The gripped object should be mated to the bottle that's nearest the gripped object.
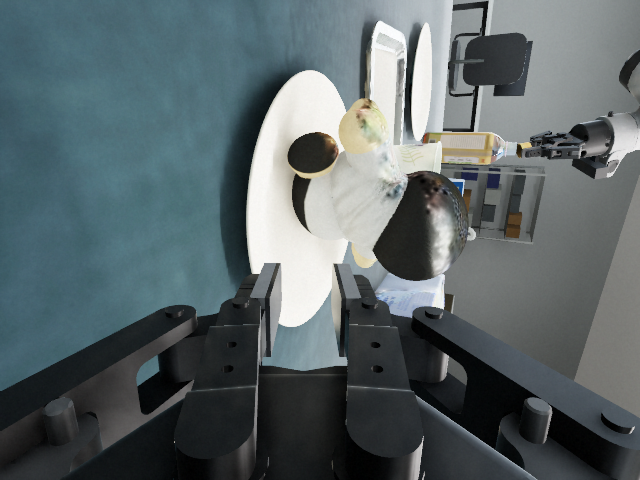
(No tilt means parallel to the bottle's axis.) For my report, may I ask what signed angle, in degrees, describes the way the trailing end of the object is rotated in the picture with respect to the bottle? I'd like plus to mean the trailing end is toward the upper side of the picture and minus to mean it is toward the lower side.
+11°
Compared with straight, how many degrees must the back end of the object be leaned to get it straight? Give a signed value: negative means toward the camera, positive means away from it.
-19°
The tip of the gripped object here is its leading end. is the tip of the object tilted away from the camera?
no
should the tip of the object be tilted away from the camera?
yes
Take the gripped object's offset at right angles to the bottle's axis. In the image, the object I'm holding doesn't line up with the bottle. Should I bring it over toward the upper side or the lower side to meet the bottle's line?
upper
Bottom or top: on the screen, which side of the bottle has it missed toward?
bottom
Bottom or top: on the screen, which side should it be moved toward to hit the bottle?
top
